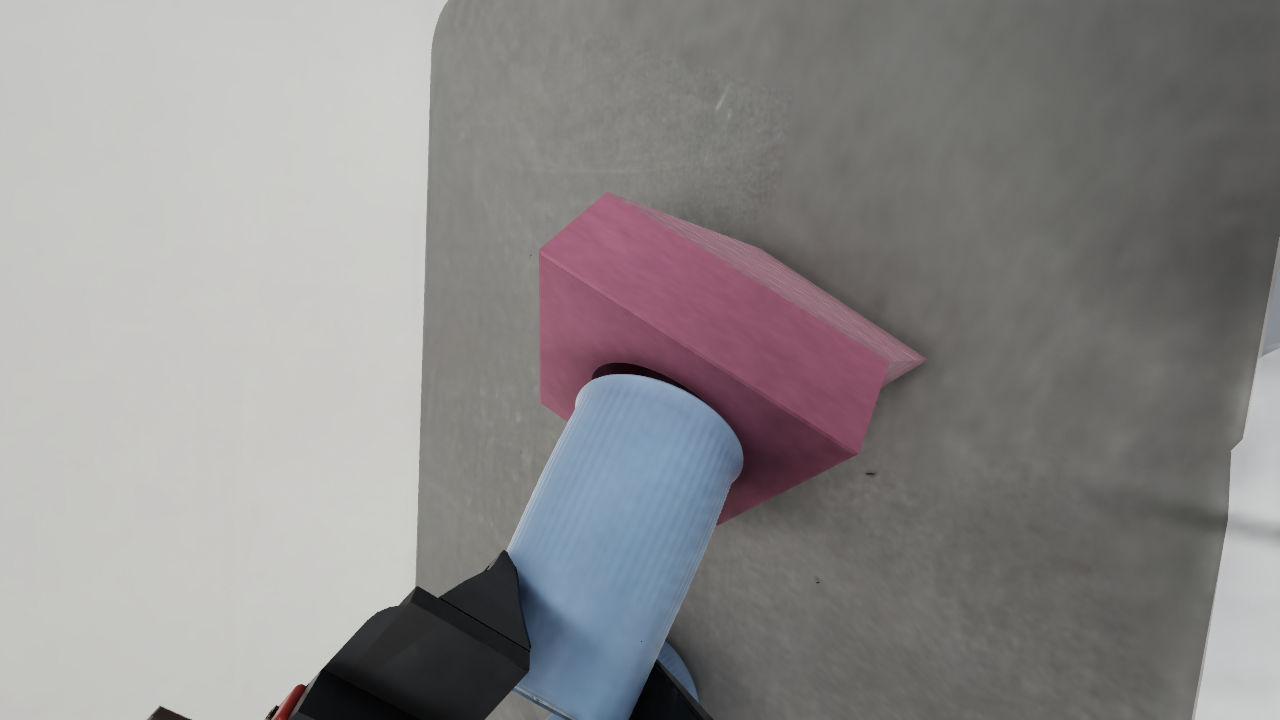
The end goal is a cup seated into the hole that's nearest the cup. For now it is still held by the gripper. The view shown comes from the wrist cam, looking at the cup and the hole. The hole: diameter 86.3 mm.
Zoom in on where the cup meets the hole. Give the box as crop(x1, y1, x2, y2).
crop(410, 240, 890, 720)
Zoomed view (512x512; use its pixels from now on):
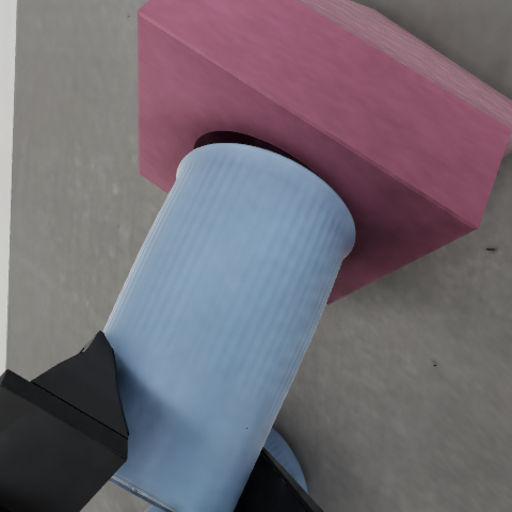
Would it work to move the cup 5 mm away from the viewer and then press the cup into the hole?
Not yet. Tilt the cup's back end 8 degrees to the left and 8 degrees away from the viewer, pivoting on its leading end. Then make that move, and slide it straight in.
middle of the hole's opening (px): (268, 198)
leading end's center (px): (261, 210)
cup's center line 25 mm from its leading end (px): (240, 257)
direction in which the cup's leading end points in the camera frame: [0.37, -0.67, 0.64]
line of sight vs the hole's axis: 64 degrees
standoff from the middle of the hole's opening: 9 mm
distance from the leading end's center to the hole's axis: 5 mm
